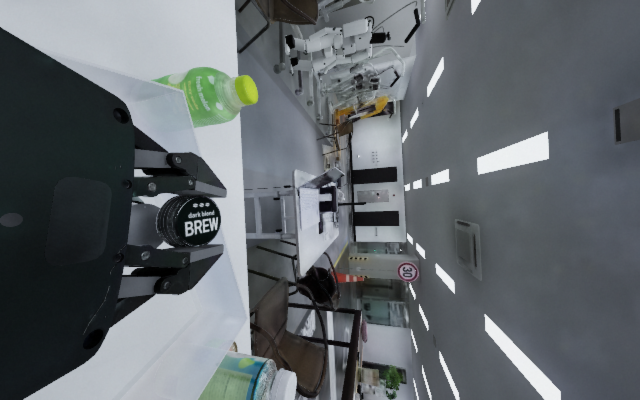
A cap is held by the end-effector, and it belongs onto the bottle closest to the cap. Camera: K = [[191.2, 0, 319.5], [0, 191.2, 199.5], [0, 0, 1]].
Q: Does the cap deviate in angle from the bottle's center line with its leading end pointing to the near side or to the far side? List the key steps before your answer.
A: Leading end at (183, 220)
10 mm back along its center line: (193, 220)
If it were straight, that would be at (194, 220)
The difference has a component of 0.7 px to the near side
At about 1.22 px/mm, that's 0.7 / 1.22 = 0.6 mm
Its back end leans asin(0.6 / 10) = 3° that way, so its leading end points to the far side
Answer: Far side
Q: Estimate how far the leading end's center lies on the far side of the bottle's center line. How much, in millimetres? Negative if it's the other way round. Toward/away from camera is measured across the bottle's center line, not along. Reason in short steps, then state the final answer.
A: Leading end at (183, 220), bottle at (144, 228)
Gap along the axis ≈ 14.5 mm
Pushed straight on, it lands at (168, 221)
Its miss has a component of 23.3 px to the far side
Scale that way ≈ 1.49 px/mm
Offset = 23.3 / 1.49 = 15.6 mm
Answer: 15.6
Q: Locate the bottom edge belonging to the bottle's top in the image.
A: (142, 253)
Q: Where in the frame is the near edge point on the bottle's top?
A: (112, 229)
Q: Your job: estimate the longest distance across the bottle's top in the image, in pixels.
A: 58
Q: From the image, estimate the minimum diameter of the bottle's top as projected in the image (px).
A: 49
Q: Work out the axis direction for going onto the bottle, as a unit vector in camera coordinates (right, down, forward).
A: [-0.97, 0.04, 0.25]
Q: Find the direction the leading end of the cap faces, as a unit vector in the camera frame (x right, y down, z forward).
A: [-0.95, 0.04, 0.31]
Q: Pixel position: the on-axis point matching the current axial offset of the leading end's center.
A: (160, 227)
